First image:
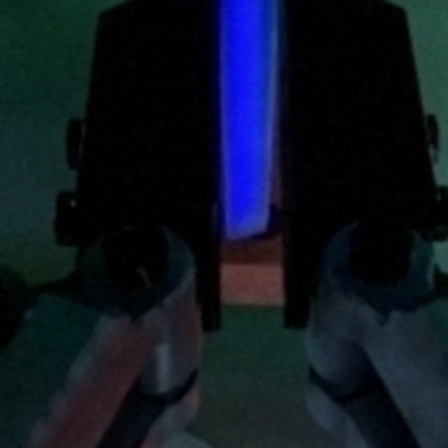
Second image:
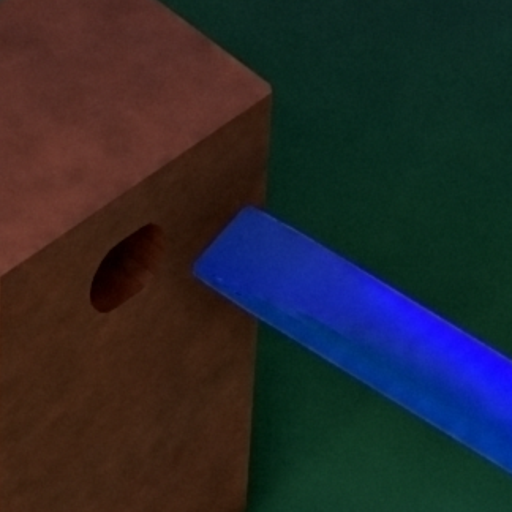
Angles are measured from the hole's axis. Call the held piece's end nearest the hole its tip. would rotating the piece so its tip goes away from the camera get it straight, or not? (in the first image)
no

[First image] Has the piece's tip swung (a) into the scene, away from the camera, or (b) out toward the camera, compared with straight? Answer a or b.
a

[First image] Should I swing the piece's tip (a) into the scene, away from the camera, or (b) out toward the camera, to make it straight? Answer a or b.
b

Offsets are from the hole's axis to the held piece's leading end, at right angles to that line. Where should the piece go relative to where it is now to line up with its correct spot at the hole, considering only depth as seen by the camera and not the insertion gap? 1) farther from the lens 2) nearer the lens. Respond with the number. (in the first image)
1

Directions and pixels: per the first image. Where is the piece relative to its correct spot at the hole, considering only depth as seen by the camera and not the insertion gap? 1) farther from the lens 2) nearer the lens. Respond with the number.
2

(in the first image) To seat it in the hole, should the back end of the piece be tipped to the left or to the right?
right

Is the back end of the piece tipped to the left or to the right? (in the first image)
left

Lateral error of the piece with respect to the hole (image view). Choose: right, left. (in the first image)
Left
